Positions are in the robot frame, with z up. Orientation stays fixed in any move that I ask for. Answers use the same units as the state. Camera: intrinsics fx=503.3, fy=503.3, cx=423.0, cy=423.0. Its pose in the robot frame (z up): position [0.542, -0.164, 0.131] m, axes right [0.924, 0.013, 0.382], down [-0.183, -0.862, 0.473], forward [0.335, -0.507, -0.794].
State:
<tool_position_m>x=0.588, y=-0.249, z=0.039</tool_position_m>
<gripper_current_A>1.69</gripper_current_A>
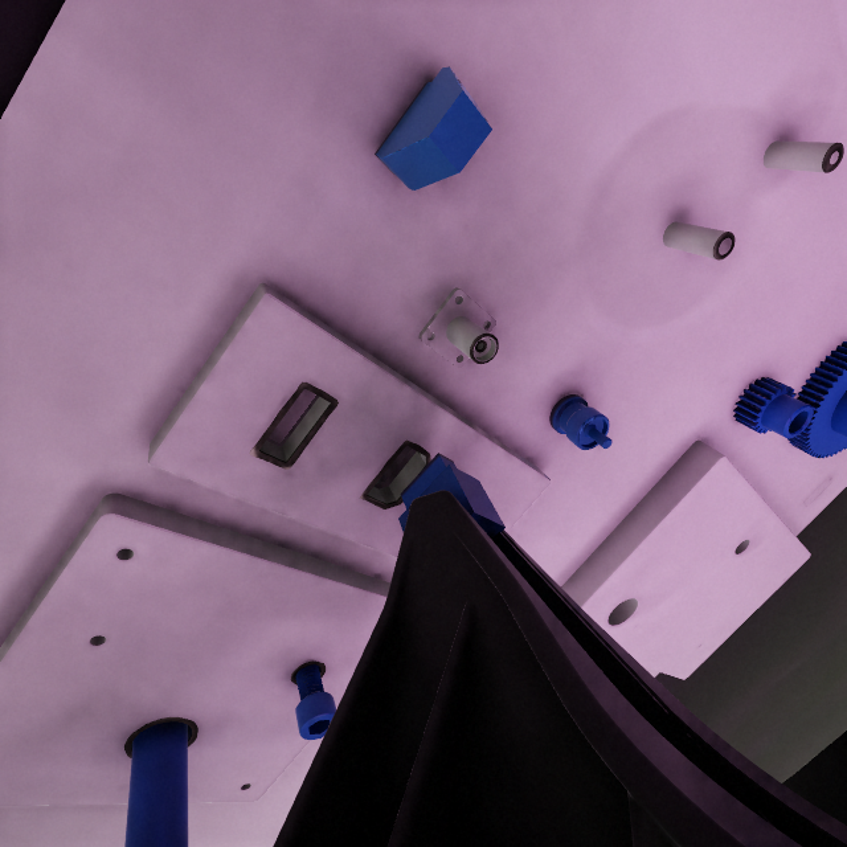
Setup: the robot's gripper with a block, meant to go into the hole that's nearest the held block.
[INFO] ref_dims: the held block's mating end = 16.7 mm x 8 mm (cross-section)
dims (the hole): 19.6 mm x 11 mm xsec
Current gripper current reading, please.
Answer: 1.69 A

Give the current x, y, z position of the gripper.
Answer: x=0.588, y=-0.249, z=0.039
